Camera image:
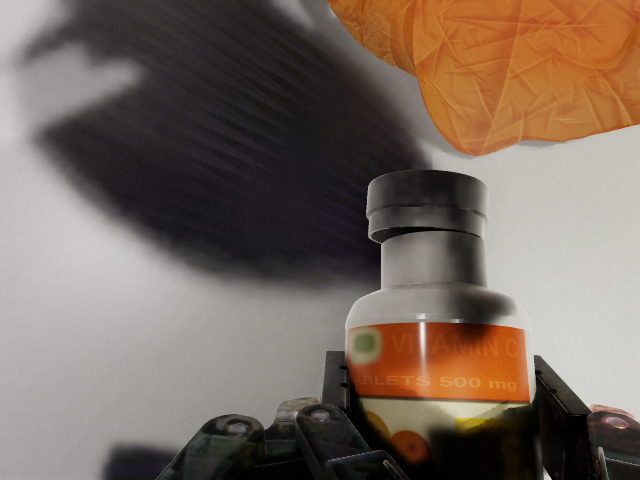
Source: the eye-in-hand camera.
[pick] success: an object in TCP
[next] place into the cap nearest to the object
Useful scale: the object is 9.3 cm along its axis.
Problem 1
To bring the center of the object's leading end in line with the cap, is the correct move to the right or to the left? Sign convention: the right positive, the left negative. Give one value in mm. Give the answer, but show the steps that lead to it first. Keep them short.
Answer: Leading end at (432, 246), cap at (424, 239)
Gap along the axis ≈ 2.9 mm
Pushed straight in, it lands at (432, 237)
Its miss has a component of 8.2 px to the right
Scale that way ≈ 3.13 px/mm
Offset = 8.2 / 3.13 = 2.6 mm
Final answer: -2.6

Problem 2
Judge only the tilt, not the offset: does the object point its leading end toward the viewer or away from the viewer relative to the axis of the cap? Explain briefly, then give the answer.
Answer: If it were straight, the object would be seen about 79° from end-on
It's seen about 74° from end-on
Its tail end leans 79 - 74 = 5° toward the viewer, so its leading end points away from the viewer
Final answer: away

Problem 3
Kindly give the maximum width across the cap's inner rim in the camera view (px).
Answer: 110

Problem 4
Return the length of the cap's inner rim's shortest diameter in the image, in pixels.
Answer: 23

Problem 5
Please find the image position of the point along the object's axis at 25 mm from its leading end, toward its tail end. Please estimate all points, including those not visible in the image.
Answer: (434, 324)

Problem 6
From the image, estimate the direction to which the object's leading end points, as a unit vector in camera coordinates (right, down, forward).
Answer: [0.04, -0.96, 0.29]
